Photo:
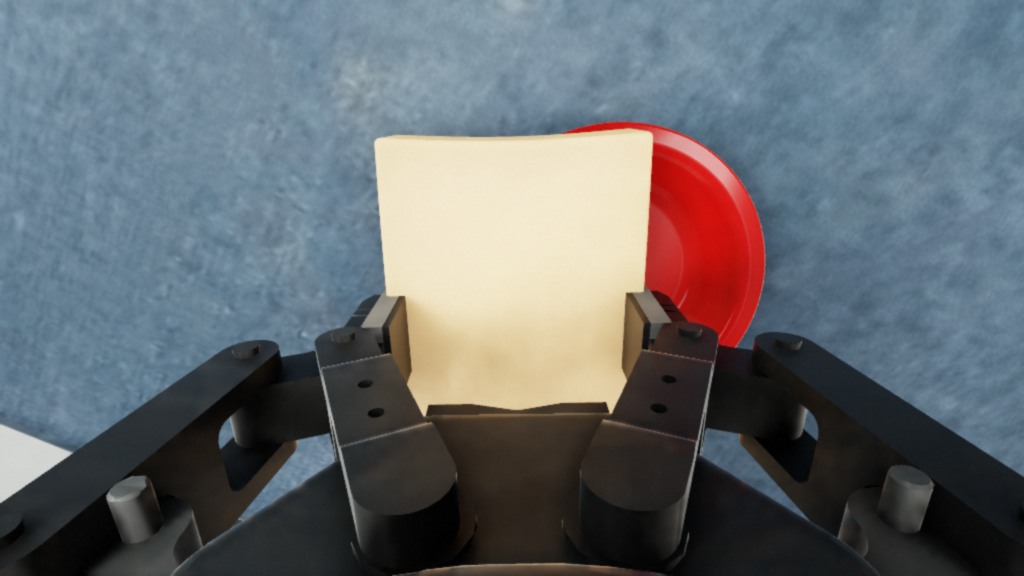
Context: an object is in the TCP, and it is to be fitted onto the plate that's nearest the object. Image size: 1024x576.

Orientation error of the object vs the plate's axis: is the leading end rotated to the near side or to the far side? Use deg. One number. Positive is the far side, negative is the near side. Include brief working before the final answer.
Leading end at (515, 302)
20 mm back along its center line: (515, 327)
If it were straight, that would be at (516, 328)
The difference has a component of 1.1 px to the near side
At about 3.33 px/mm, that's 1.1 / 3.33 = 0.3 mm
Its tail end leans asin(0.3 / 20) = 1° that way, so its leading end points to the far side
=> +1
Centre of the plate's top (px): (611, 282)
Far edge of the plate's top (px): (645, 409)
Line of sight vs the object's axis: 20°
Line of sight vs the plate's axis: 22°
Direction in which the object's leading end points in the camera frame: [0.00, -0.32, 0.95]
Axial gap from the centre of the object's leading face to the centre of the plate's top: 3.9 mm
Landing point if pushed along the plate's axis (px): (514, 298)
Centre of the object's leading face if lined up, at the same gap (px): (614, 287)
